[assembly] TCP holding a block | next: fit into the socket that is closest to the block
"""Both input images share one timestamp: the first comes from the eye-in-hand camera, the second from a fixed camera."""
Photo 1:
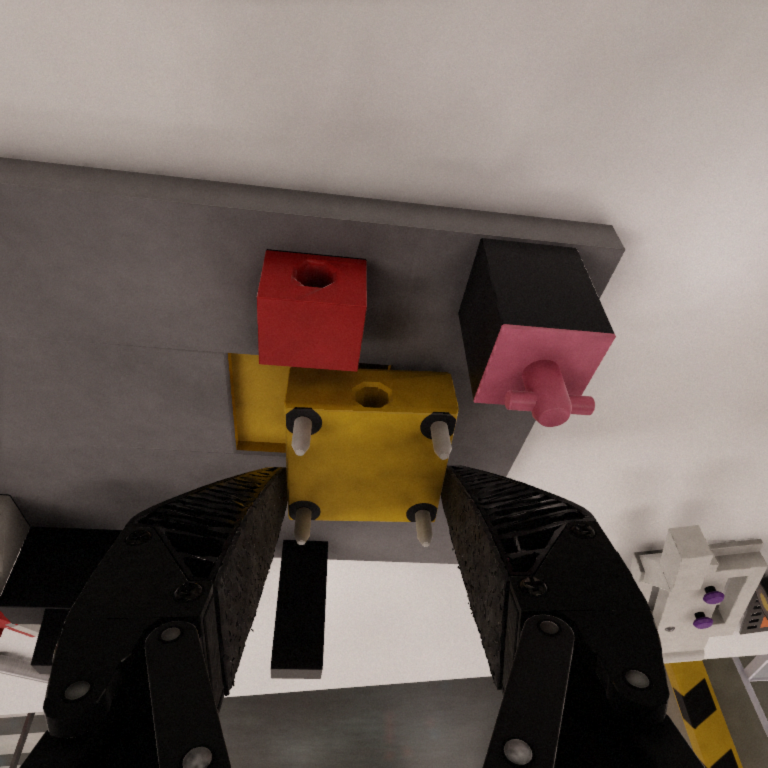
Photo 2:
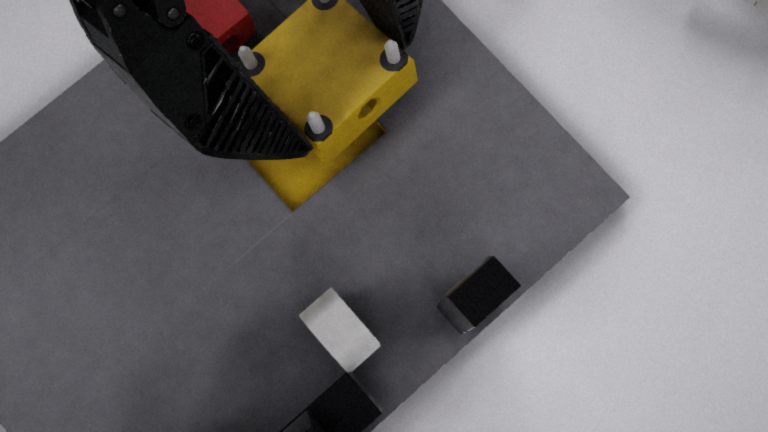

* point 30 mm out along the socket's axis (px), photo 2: [289, 99]
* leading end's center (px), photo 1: [366, 426]
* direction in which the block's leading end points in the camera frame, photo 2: [0.12, 0.30, 0.95]
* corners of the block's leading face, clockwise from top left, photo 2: [247, 88], [335, 9], [417, 82], [327, 166]
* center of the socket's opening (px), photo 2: [299, 125]
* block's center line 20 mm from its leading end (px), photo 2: [321, 60]
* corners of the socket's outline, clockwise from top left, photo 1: [224, 353], [393, 366], [373, 461], [234, 453]
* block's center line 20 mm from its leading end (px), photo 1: [367, 474]
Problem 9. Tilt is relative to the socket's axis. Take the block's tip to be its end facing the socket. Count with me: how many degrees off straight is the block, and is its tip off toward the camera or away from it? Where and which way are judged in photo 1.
9 degrees, away from the camera.
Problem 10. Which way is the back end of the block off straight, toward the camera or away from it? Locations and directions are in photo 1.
Toward the camera, by 9°.
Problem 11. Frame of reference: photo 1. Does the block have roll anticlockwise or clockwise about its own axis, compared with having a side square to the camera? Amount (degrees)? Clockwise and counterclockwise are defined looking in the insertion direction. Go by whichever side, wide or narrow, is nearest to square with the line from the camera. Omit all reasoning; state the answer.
5° clockwise
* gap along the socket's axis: 5 mm
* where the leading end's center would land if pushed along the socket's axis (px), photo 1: [366, 412]
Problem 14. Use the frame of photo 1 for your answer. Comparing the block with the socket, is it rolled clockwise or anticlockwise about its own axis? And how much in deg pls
3° anticlockwise
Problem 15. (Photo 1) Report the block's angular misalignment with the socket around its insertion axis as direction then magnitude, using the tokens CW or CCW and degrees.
CCW 3
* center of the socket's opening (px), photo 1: [307, 413]
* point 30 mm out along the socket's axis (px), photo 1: [300, 495]
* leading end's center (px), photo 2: [331, 85]
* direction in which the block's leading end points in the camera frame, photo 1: [-0.04, -0.62, 0.79]
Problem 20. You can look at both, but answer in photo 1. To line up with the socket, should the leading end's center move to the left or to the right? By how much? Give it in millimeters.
18 mm left
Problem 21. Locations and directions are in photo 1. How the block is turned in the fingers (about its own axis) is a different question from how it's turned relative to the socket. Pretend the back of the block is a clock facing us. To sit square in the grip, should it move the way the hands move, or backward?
It should move backward, 4°.
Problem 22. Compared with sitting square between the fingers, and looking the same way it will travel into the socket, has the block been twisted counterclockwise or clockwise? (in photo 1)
clockwise
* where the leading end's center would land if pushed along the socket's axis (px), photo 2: [332, 90]
